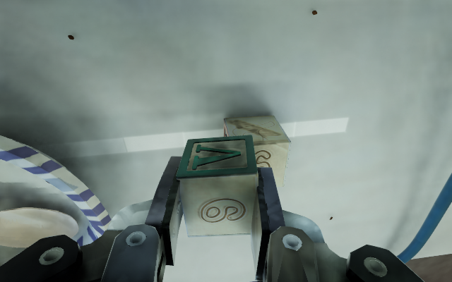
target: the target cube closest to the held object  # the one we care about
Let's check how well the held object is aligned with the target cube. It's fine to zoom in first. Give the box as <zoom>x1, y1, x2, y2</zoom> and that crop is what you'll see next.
<zoom>100, 52, 330, 282</zoom>
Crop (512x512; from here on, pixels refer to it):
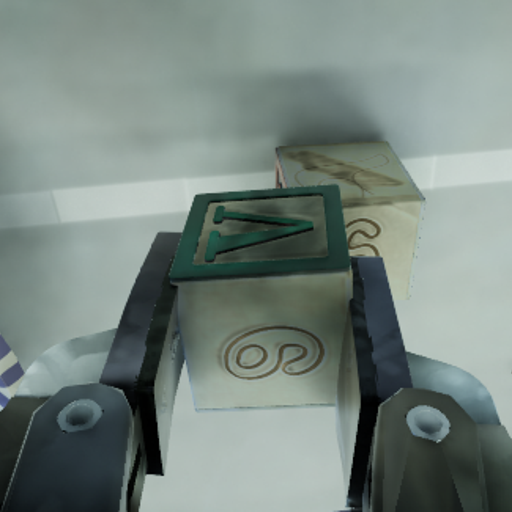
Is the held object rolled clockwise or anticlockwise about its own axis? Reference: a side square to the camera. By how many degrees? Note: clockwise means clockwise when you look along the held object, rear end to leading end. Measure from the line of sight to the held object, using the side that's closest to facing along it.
Anticlockwise, 9°
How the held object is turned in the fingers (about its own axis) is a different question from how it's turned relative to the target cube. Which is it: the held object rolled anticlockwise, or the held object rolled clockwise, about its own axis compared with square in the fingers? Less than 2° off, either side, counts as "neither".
Anticlockwise
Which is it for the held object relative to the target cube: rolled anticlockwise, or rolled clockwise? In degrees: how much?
Anticlockwise, 4°
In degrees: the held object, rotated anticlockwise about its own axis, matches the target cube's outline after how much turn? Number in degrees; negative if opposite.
-4
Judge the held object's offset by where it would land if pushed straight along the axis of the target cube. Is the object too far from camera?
No
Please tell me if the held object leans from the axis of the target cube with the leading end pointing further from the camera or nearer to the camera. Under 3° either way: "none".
Further
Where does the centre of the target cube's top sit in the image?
[355, 258]
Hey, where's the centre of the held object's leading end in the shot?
[272, 251]
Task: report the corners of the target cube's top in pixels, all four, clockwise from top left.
[291, 207], [427, 198], [410, 301], [289, 311]
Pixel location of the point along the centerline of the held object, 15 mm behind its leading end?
[268, 293]
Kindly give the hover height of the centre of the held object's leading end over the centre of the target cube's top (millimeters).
4.9 mm
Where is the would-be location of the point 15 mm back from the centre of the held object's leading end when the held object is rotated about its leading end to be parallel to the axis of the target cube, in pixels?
[280, 299]
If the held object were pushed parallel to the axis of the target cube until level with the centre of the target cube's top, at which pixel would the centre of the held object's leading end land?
[269, 237]
